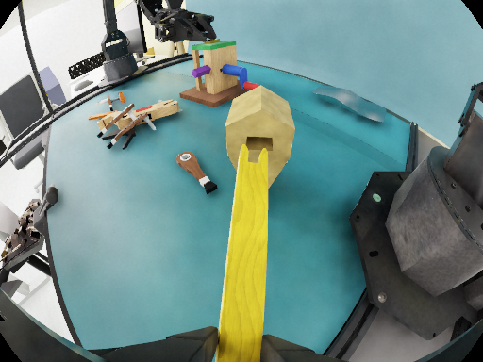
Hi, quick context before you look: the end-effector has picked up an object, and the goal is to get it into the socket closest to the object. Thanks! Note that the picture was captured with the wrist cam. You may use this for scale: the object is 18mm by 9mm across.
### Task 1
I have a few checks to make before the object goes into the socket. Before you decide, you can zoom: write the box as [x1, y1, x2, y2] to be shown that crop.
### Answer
[160, 50, 340, 230]
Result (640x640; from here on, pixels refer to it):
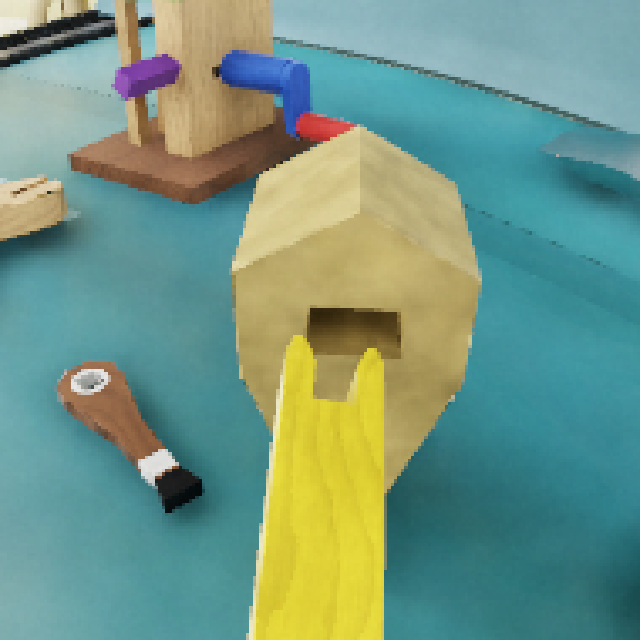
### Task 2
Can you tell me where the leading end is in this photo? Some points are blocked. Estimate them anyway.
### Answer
(332,353)
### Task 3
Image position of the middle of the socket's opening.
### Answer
(353,332)
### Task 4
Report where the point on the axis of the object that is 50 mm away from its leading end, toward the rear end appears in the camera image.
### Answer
(317,589)
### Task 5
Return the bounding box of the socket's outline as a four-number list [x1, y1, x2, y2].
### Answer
[303, 306, 406, 358]
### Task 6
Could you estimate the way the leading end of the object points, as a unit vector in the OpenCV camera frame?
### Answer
[0.08, -0.80, 0.60]
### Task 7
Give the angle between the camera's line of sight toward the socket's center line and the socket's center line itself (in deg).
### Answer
36°
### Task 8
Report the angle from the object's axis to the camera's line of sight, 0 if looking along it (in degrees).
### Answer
44°
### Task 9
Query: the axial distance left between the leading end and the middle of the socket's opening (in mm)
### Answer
17.3 mm
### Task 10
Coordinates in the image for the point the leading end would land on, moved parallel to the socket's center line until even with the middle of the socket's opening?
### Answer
(335,303)
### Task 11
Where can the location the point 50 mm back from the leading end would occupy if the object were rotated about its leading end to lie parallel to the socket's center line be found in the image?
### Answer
(317,571)
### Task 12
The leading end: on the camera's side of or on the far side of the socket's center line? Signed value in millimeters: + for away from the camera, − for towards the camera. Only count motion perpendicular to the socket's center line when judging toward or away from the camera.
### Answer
-7.5
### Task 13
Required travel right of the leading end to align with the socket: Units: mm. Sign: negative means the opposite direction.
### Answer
4.1
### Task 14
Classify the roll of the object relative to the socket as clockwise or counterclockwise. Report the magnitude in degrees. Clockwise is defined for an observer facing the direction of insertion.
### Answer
Clockwise, 10°
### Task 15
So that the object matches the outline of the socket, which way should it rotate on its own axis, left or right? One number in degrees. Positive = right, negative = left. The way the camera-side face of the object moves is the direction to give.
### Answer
-10
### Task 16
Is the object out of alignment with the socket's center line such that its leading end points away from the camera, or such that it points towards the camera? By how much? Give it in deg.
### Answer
Towards, 6°
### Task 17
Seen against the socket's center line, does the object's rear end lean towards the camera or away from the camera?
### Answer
Away
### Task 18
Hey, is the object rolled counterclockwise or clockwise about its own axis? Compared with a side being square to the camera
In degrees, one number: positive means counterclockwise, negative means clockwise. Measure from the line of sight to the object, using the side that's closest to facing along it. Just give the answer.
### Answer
-9
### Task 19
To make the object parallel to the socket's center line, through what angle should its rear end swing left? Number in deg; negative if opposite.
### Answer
0
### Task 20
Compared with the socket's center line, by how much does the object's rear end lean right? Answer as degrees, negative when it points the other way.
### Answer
0
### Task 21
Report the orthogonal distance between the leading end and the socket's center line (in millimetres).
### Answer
8.6 mm
